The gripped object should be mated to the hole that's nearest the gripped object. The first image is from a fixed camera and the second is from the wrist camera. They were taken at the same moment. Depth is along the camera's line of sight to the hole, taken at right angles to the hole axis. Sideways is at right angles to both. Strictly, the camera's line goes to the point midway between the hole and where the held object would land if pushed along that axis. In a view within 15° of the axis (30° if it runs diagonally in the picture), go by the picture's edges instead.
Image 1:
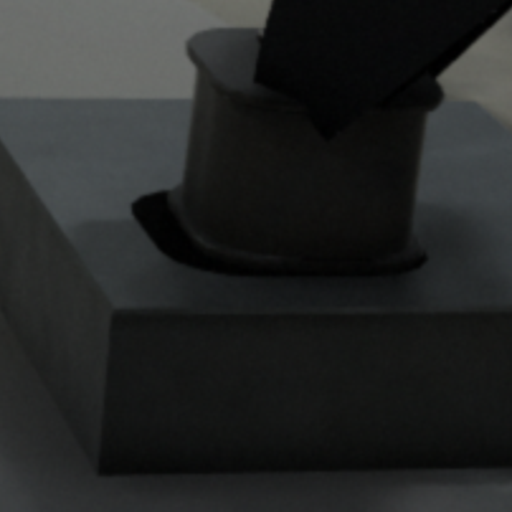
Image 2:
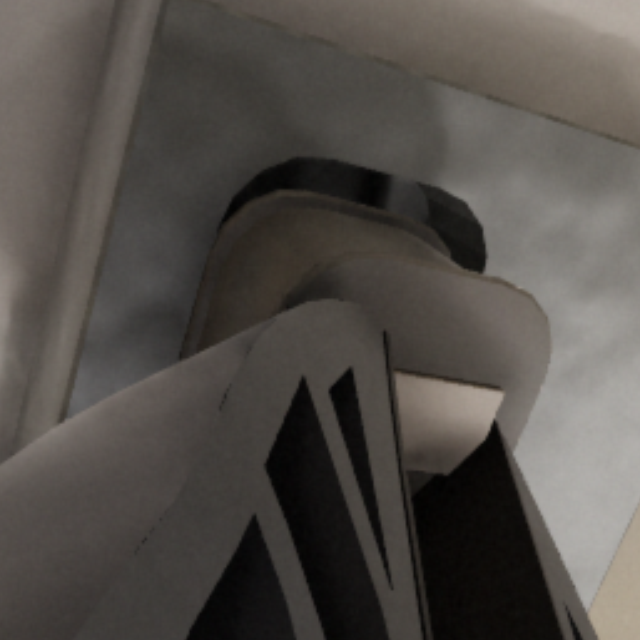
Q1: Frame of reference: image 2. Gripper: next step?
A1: Tilt the gripped object's rear end 2.1° toward the top of the picture, pivoting on its leading end. Move the gripped object 2.2 mm toward the top of the picture and 2.0 mm to the far side. Then guide it straight in.
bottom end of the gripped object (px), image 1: (293,229)
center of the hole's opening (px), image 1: (277,231)
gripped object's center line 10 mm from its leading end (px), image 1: (303,147)
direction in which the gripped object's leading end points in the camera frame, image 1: [-0.11, 0.94, 0.32]
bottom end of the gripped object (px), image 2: (316,327)
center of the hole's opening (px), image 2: (338,319)
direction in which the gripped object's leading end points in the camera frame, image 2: [-0.32, -0.41, 0.86]
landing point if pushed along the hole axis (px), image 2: (312,323)
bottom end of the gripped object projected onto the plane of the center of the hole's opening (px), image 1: (292,239)
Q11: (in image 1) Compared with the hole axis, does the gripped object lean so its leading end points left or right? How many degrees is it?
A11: left, 1.7°
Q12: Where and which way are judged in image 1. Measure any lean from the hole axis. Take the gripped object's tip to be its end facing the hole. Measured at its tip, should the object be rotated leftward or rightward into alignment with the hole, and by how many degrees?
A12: Rightward, 1.7°
